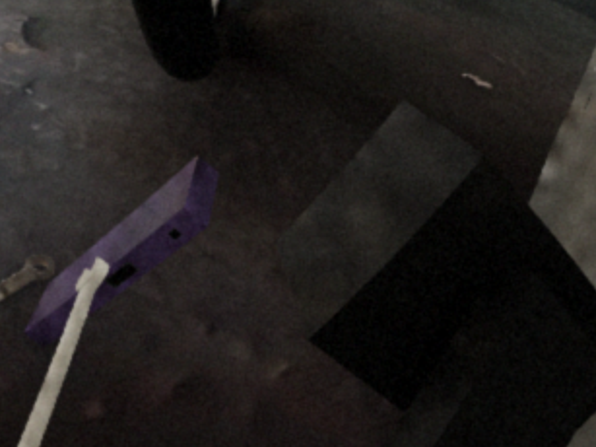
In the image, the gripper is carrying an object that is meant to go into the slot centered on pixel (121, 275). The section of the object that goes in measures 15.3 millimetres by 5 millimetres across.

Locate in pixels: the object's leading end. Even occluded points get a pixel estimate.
[96, 265]
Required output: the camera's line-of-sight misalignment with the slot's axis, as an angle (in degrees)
44 deg
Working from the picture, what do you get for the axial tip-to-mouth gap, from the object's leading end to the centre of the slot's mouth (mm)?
18 mm
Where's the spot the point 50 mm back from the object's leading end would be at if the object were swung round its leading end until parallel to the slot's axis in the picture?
[55, 360]
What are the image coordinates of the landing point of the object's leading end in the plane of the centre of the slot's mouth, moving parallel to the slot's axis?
[108, 237]
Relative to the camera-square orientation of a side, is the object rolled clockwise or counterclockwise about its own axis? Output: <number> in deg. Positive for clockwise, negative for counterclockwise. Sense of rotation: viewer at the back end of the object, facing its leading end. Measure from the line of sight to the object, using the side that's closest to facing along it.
+20
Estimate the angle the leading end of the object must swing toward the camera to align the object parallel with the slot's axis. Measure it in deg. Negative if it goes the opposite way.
+7
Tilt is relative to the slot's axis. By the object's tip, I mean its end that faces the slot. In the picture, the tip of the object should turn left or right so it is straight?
right
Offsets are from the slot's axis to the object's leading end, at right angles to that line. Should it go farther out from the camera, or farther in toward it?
Farther out from the camera, 18 mm.
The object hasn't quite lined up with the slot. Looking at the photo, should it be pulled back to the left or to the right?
It should be pulled back to the right.
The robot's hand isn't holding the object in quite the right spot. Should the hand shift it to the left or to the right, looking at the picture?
It should shift it to the right.
